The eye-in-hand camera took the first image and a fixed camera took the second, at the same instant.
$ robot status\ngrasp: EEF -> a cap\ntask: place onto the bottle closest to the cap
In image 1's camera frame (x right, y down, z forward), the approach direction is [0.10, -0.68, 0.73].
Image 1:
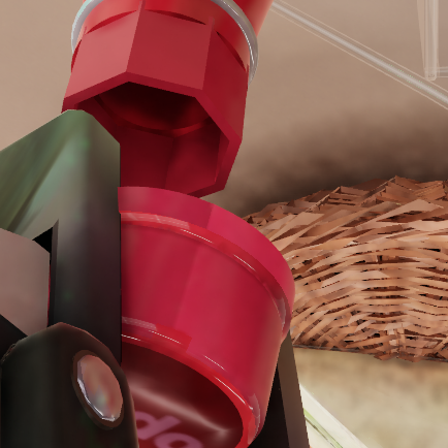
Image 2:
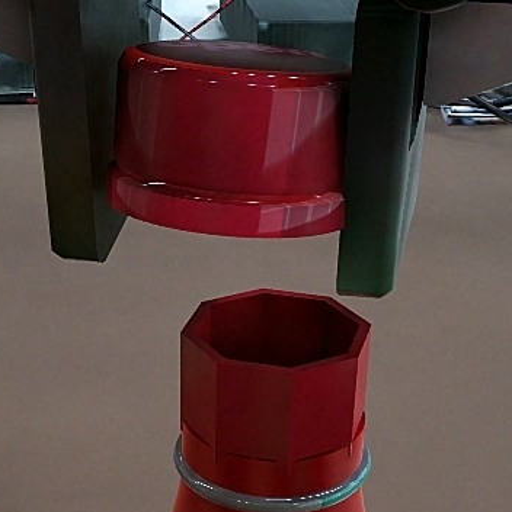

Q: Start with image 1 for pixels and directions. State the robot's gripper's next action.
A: Swing the cap's back end 8° right and 4° toward the camera, pivoting on its leading end. Move the cap 5.5 mm left and 3.1 mm toward the camera. Then guide it straight on.

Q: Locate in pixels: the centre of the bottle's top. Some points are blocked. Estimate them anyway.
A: (146, 145)

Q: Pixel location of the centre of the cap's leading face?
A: (170, 270)

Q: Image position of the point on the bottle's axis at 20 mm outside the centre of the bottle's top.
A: (121, 271)

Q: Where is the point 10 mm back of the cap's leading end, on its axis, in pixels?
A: (146, 344)

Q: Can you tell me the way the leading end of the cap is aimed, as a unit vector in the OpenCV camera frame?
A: [0.25, -0.70, 0.68]

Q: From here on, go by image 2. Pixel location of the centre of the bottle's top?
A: (276, 328)

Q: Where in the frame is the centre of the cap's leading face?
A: (228, 205)

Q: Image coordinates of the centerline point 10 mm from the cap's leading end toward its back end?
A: (236, 120)

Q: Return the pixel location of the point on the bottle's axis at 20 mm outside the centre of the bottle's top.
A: (283, 175)

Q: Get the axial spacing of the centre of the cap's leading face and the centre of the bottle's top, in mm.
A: 16.4

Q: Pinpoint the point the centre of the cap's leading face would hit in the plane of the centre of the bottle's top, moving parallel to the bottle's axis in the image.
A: (226, 329)

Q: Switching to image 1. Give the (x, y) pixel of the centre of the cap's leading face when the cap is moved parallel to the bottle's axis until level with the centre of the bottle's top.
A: (186, 169)

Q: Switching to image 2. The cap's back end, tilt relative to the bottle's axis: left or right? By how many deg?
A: 4° right

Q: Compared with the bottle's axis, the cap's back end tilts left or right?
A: Right

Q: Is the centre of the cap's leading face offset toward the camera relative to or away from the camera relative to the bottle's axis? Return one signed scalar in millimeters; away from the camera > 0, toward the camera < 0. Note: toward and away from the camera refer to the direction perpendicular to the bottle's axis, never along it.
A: -0.7
